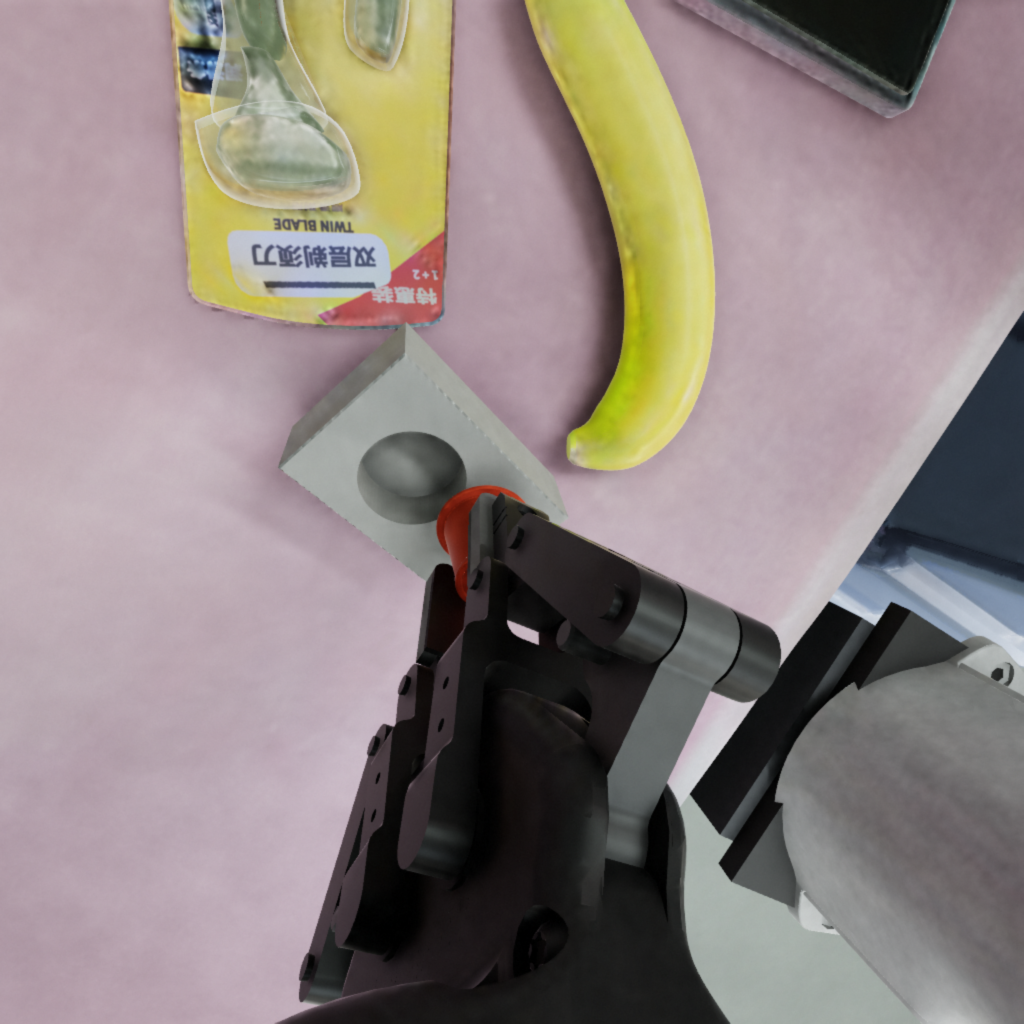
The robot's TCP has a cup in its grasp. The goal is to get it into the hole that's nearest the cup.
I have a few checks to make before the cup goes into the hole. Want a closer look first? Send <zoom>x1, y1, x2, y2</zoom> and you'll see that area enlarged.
<zoom>310, 320, 690, 700</zoom>
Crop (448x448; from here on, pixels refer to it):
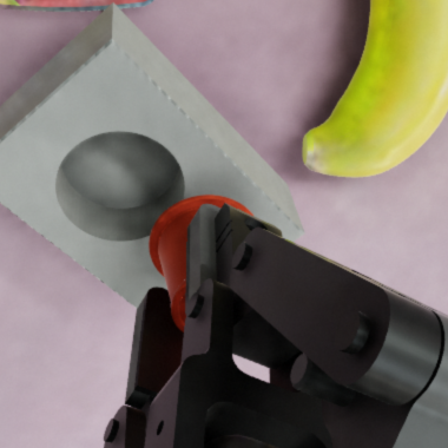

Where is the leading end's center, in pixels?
[205, 241]

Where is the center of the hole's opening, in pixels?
[120, 188]

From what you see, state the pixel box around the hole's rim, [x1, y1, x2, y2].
[55, 131, 184, 241]

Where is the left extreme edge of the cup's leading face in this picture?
[148, 246]

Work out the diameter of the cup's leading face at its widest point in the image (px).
113 px

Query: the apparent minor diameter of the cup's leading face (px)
92 px

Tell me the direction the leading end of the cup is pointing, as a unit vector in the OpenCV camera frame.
[-0.12, -0.55, 0.82]

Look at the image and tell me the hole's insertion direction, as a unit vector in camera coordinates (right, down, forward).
[-0.13, -0.56, 0.82]

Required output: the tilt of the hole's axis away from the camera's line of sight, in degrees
31 deg

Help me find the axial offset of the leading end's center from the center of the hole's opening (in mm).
8 mm

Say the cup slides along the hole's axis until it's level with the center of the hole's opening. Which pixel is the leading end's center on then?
[203, 226]

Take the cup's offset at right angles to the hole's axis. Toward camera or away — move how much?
14 mm toward the camera.

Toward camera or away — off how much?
14 mm away from the camera.

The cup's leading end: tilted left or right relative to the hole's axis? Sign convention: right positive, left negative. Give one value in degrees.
+1

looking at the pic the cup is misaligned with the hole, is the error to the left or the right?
to the right

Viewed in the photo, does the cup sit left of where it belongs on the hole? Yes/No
No
